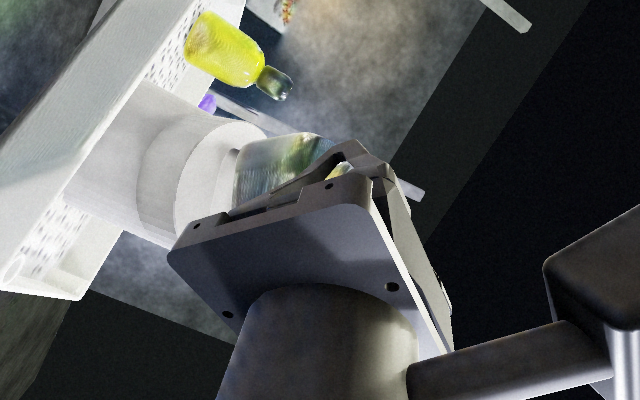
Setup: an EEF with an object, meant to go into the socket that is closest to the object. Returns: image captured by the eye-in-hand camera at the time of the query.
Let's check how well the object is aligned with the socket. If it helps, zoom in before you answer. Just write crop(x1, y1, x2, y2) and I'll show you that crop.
crop(170, 80, 350, 260)
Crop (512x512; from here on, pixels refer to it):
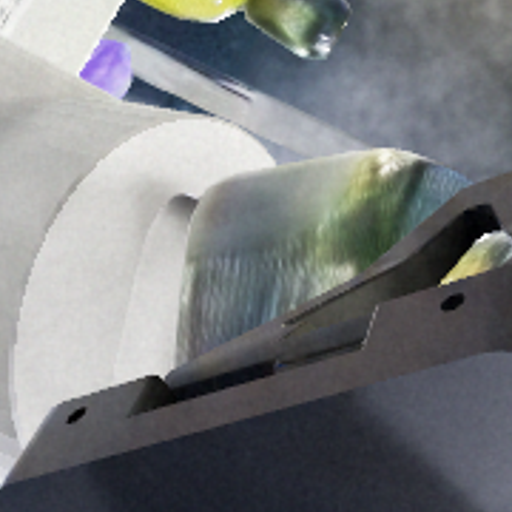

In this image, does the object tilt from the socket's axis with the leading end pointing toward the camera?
No

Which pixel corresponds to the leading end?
(241, 311)

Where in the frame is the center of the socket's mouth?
(182, 325)

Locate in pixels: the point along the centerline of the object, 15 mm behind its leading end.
(278, 311)

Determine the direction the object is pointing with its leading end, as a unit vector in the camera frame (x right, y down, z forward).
[-0.68, -0.02, 0.73]

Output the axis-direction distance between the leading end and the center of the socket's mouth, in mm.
16.1 mm

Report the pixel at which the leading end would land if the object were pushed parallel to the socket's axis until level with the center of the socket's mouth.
(190, 297)

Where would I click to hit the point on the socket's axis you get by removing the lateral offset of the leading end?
(233, 340)
